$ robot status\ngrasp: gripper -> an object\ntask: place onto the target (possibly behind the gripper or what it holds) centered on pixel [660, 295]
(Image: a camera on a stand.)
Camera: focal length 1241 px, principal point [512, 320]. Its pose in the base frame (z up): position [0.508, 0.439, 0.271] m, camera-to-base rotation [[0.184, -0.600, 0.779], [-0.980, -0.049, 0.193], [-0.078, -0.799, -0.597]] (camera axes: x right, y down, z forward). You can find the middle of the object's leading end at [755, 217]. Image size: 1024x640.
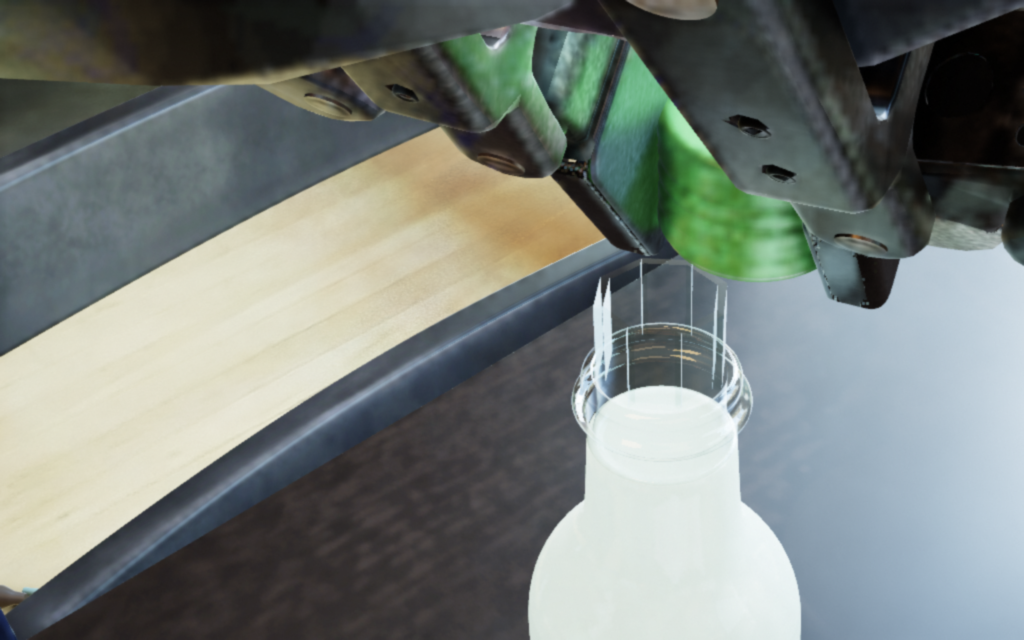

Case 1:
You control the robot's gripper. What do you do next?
Swing the object's tail end 9.0° further from the camera, pivoting on its bottom. Shift the object 12.9 mm to the left and 9.3 mm further from the camera. Then push it straight on.
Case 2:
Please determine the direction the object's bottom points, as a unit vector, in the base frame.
[0.16, 0.01, -0.99]
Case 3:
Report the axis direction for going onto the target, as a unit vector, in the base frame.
[0.00, 0.00, -1.00]
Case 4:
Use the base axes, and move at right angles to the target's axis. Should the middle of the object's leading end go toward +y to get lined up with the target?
Yes
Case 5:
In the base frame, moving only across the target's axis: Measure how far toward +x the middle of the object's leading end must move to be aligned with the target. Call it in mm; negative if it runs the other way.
+8.6
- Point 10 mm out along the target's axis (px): [659, 238]
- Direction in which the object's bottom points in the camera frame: [0.09, 0.69, 0.71]
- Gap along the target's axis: 19.5 mm
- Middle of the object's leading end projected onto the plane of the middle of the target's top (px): [749, 335]
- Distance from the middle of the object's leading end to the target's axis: 15.8 mm
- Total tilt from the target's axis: 9.0°
